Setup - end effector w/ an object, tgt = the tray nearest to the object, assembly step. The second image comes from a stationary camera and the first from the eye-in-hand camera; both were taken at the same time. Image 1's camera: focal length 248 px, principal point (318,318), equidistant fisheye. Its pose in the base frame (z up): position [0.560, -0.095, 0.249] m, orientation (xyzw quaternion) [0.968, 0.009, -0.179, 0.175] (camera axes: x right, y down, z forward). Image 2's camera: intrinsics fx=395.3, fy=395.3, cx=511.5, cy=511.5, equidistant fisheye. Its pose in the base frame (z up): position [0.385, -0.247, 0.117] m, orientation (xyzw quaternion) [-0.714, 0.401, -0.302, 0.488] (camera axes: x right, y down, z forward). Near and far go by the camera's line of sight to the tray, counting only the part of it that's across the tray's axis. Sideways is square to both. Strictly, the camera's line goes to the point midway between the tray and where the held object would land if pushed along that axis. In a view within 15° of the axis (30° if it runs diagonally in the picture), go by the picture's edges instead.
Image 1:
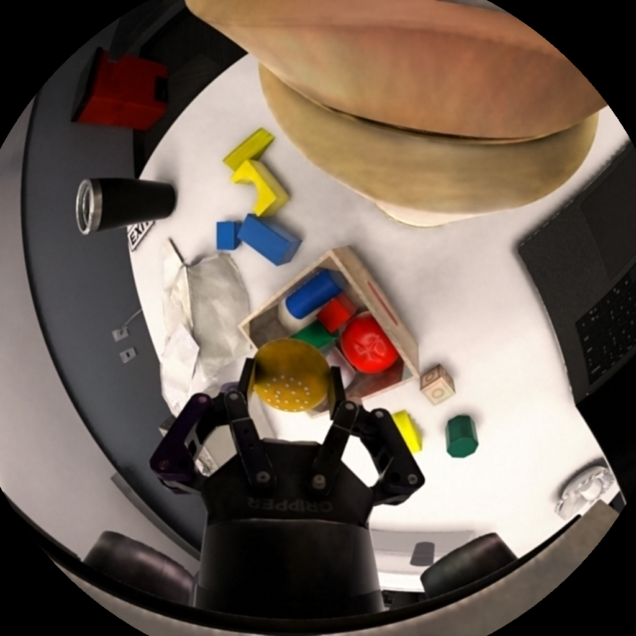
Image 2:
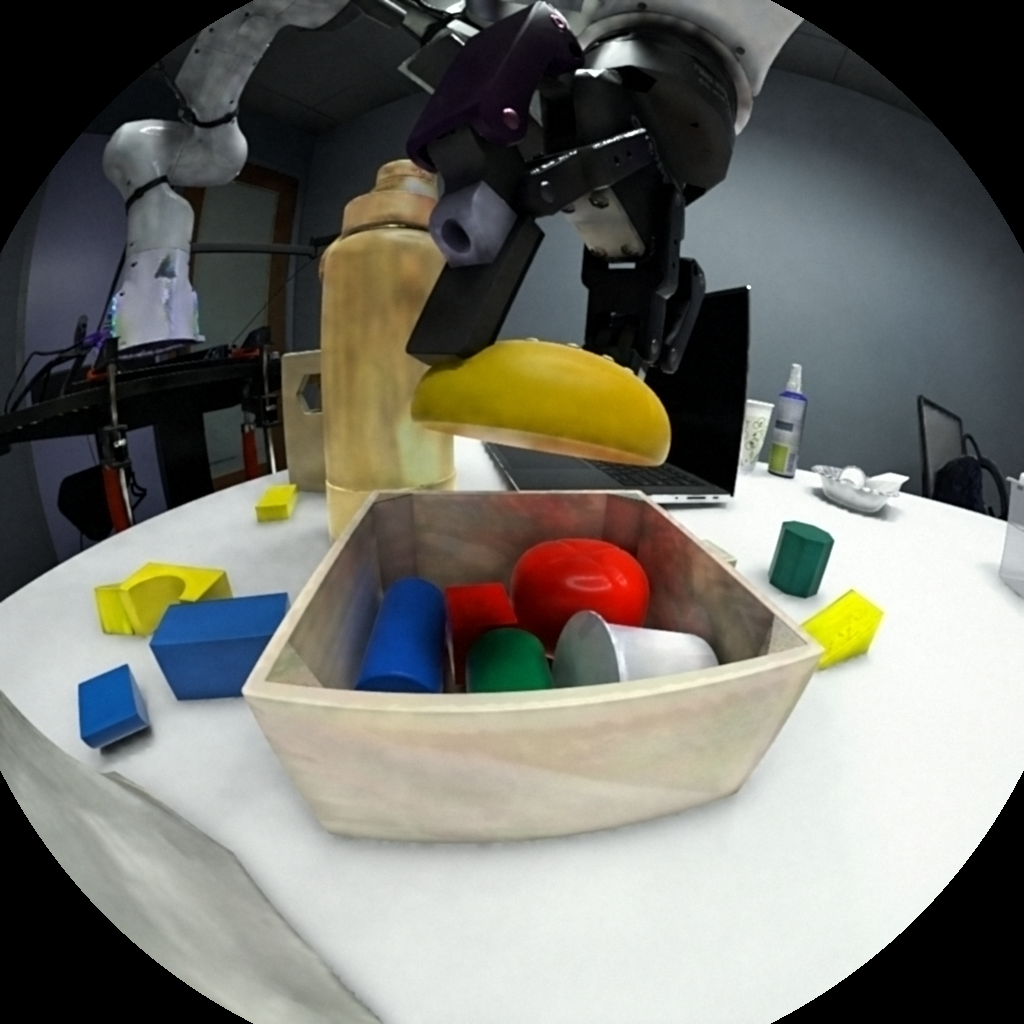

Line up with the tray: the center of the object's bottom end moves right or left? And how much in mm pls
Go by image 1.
Right, 7 mm
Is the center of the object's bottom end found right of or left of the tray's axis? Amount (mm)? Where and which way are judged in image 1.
Left, 7 mm
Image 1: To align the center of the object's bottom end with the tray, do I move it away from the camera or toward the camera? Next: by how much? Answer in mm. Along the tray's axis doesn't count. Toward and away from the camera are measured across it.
Toward, 11 mm
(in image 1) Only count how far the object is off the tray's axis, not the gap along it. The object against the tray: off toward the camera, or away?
away
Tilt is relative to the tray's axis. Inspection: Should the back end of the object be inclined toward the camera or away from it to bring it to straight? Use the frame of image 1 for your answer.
The back end should be inclined 9° away from the camera.
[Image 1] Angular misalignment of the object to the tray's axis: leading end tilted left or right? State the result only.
Left
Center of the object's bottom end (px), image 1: (291,373)
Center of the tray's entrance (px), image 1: (319,350)
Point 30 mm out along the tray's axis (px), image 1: (307,367)
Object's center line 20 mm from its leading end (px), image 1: (286,387)
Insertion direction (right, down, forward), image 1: [0.35, -0.34, 0.87]
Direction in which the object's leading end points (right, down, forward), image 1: [0.10, -0.34, 0.94]
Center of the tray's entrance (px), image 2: (533,549)
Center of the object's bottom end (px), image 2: (537,444)
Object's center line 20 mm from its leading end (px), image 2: (549,369)
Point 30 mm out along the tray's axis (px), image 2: (538,456)
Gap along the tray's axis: 36 mm
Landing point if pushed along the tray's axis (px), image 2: (529,568)
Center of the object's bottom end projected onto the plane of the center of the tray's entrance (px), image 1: (307,353)
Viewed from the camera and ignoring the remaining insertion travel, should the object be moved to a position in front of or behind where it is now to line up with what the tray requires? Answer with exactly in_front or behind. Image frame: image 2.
behind
